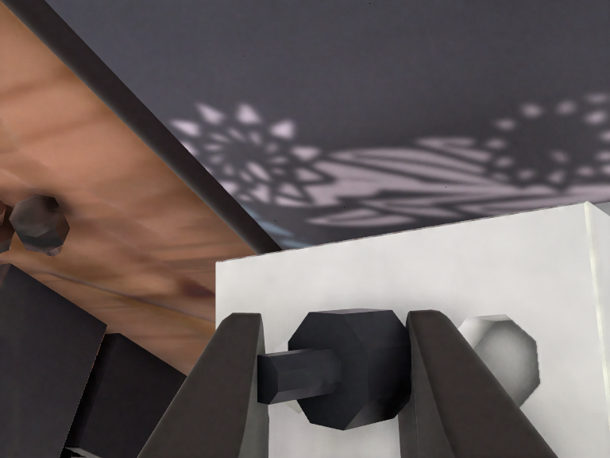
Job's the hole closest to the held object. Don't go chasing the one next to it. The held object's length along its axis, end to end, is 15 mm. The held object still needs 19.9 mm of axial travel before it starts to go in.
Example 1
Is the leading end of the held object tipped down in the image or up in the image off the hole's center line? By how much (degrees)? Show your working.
Leading end at (383, 360)
10 mm back along its center line: (304, 373)
If it were straight, that would be at (321, 359)
The difference has a component of 13.9 px down in the image
At about 12.44 px/mm, that's 13.9 / 12.44 = 1.1 mm
Its rear end leans asin(1.1 / 10) = 6° that way, so its leading end points up in the image
=> 6 degrees up

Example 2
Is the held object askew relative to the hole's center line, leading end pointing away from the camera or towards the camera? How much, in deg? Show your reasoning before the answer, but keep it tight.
Leading end at (383, 360)
10 mm back along its center line: (304, 373)
If it were straight, that would be at (321, 359)
The difference has a component of 18.8 px away from the camera
At about 9.94 px/mm, that's 18.8 / 9.94 = 1.9 mm
Its rear end leans asin(1.9 / 10) = 11° that way, so its leading end points towards the camera
=> 11 degrees towards

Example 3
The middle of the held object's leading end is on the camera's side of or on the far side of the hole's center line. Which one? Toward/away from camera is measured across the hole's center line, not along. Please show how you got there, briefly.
Leading end at (383, 360), hole at (489, 364)
Gap along the axis ≈ 19.9 mm
Pushed straight in, it lands at (470, 362)
Its miss has a component of 19.4 px away from the camera
Scale that way ≈ 8.38 px/mm
Offset = 19.4 / 8.38 = 2.3 mm
=> Far side

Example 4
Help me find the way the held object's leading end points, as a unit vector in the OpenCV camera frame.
[0.73, 0.02, 0.68]

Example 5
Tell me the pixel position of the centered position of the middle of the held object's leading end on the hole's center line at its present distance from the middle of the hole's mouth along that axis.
(405, 362)

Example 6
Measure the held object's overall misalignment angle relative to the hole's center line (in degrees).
13
